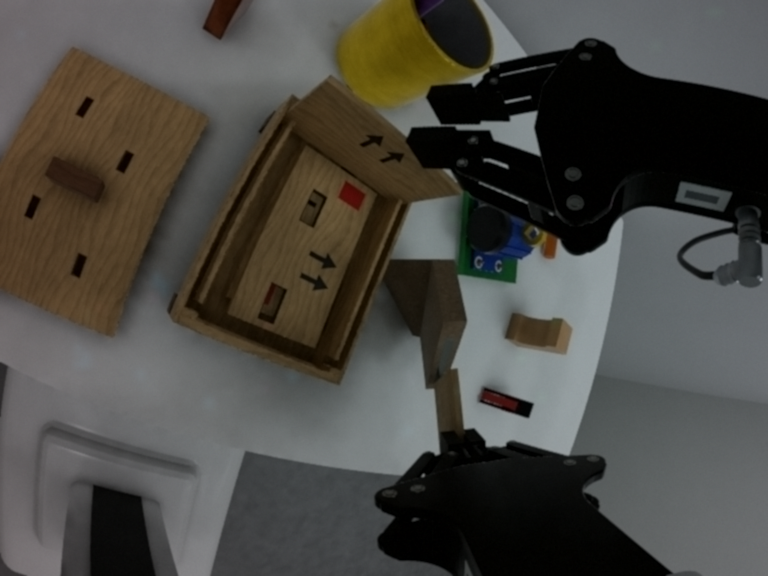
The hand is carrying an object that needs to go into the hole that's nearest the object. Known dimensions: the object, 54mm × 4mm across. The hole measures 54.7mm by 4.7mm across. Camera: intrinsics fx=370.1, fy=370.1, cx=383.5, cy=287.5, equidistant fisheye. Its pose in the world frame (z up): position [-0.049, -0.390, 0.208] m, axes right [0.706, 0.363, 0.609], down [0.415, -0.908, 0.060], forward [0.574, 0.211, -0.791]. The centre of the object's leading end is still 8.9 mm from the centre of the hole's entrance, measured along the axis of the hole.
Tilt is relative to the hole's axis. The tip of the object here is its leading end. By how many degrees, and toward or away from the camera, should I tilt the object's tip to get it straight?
15.5 degrees, away from the camera.
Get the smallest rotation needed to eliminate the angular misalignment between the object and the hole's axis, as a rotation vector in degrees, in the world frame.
[-10, -7, -10]
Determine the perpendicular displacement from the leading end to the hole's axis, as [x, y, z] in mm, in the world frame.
[0.4, 0.0, 0.1]
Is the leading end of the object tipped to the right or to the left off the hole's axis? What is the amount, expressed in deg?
Right, 1.9°
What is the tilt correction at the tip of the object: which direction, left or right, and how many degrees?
Left, 1.9°
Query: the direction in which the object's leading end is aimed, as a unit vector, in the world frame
[-0.20, 0.89, -0.40]
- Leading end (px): (444, 376)
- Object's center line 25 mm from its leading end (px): (448, 418)
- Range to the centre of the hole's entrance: 22.5 cm
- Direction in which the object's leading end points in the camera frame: [-0.06, -0.92, 0.39]
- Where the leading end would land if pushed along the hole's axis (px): (442, 363)
